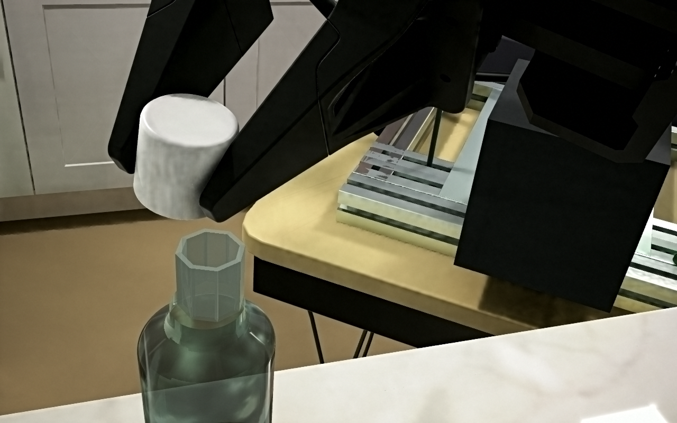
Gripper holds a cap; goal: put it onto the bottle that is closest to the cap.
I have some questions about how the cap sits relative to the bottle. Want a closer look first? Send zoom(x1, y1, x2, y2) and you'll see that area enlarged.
zoom(40, 20, 310, 290)
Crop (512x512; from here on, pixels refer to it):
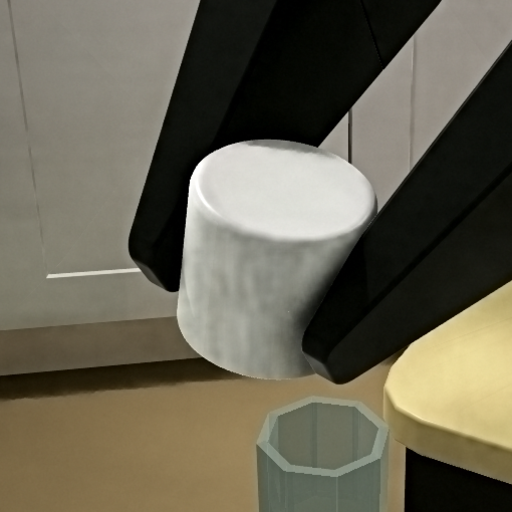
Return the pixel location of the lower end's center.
(268, 321)
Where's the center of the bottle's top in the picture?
(323, 434)
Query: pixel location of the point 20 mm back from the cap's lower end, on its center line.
(285, 194)
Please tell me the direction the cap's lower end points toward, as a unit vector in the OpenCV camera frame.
[-0.23, 0.75, 0.62]
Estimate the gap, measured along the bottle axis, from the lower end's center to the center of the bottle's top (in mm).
16.7 mm
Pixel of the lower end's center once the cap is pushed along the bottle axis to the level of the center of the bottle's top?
(271, 423)
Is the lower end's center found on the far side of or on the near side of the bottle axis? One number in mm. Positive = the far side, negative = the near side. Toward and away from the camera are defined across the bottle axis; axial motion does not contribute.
2.8
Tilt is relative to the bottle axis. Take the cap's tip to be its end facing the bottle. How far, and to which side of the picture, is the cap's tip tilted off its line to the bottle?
7.3° to the left
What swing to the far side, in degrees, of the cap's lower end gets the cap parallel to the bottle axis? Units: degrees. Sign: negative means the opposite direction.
-5.9
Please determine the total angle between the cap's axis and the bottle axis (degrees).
9.4°
